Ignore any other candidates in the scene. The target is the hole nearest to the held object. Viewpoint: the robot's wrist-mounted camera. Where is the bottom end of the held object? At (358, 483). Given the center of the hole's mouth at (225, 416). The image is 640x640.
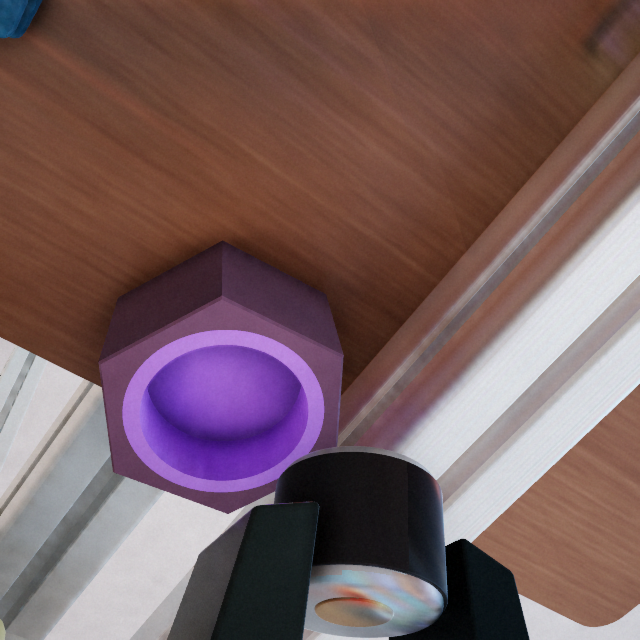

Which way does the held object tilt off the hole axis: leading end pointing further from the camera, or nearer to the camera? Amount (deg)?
nearer, 19°

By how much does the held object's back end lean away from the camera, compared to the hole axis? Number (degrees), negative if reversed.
19

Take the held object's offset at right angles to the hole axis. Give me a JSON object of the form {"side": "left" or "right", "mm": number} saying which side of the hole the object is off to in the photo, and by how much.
{"side": "right", "mm": 26}

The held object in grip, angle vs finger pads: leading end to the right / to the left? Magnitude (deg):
0°

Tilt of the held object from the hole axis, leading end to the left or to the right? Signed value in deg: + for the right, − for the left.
12
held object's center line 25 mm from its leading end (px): (353, 614)
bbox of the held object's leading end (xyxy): [281, 442, 437, 519]
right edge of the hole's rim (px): (308, 405)
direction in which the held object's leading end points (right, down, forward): [0.07, -0.74, 0.66]
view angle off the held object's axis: 62°
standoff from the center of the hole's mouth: 0.026 m
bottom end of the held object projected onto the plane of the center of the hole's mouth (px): (339, 405)
